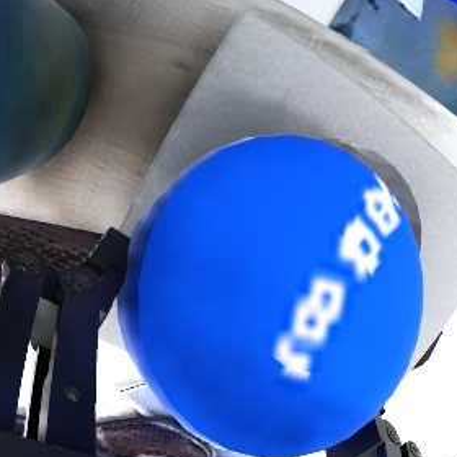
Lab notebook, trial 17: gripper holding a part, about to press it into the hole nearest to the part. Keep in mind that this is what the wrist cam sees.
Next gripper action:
Swing the part's tail end 14° to the left and 22° toward the bottom of the picture, pivoting on its leading end. Move the part 27 mm to the right and 3 mm toward the top of the picture. Then guide it straight in.

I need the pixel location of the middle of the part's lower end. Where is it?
[254, 298]

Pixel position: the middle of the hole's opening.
[323, 256]

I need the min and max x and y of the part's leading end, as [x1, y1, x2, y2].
[116, 166, 359, 425]

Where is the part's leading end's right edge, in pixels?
[360, 289]

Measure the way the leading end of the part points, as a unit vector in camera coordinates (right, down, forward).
[-0.35, -0.01, 0.94]

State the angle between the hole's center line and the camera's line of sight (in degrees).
29°

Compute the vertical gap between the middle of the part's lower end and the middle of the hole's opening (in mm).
21 mm

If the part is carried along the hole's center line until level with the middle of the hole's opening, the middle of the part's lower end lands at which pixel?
[242, 269]
